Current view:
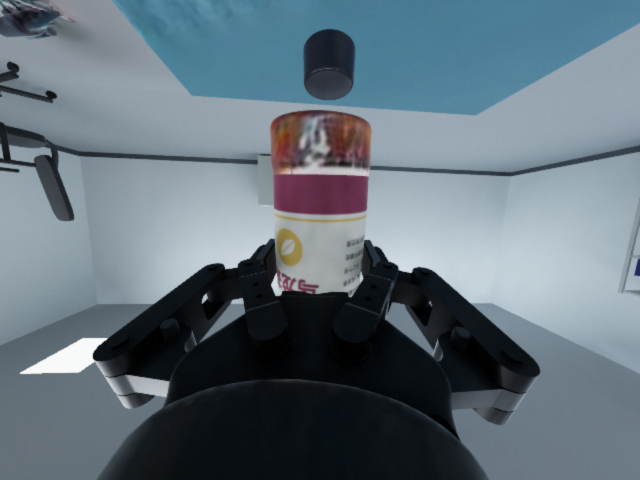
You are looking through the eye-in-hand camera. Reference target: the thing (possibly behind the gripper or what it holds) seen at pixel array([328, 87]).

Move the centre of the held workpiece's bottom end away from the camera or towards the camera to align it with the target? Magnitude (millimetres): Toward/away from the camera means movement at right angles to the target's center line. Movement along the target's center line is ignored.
towards, 1.6 mm
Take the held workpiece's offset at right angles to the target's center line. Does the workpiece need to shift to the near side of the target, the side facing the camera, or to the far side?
near
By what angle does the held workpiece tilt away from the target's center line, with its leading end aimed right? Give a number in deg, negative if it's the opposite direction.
-0.5
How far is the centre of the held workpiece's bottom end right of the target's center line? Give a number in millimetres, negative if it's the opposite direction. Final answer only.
-4.0
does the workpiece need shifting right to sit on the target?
yes
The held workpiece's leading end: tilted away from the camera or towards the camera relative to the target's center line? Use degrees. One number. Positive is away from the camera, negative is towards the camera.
-9.6
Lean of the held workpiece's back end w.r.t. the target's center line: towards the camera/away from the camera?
away
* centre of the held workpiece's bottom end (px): (320, 124)
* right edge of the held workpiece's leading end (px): (367, 124)
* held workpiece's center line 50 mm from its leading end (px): (319, 204)
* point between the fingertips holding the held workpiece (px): (319, 250)
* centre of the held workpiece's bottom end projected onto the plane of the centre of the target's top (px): (321, 88)
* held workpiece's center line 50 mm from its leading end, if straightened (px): (318, 204)
